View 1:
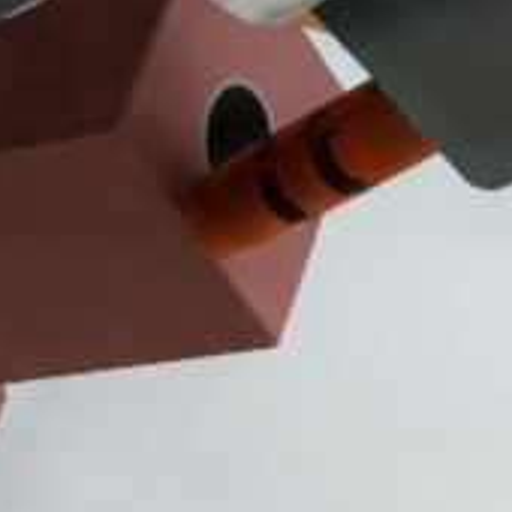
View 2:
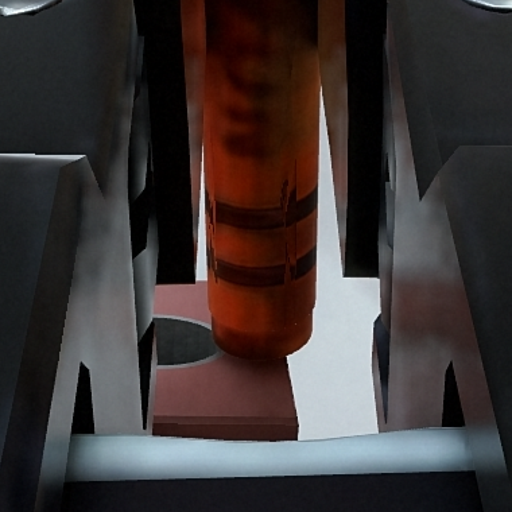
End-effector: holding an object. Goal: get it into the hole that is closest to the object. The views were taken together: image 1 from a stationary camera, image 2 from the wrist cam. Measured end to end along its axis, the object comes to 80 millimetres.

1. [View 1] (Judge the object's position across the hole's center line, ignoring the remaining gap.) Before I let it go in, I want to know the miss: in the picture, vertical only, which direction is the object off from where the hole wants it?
Down
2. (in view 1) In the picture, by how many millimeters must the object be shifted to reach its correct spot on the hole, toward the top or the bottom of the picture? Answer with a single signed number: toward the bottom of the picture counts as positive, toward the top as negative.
-6.2 mm
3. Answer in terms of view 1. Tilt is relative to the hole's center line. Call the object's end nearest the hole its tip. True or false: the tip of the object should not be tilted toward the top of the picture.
False
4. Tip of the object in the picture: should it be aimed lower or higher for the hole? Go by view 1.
higher
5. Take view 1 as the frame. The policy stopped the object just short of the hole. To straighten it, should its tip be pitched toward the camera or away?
Its tip should be pitched toward the camera.
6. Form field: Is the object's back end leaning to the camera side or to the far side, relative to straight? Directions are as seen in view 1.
The back end leans 7.9° to the camera side.
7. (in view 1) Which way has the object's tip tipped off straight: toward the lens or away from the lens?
Away from the lens, by 7.9°.
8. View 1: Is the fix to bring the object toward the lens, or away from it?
Away from the lens, 7.8 mm.
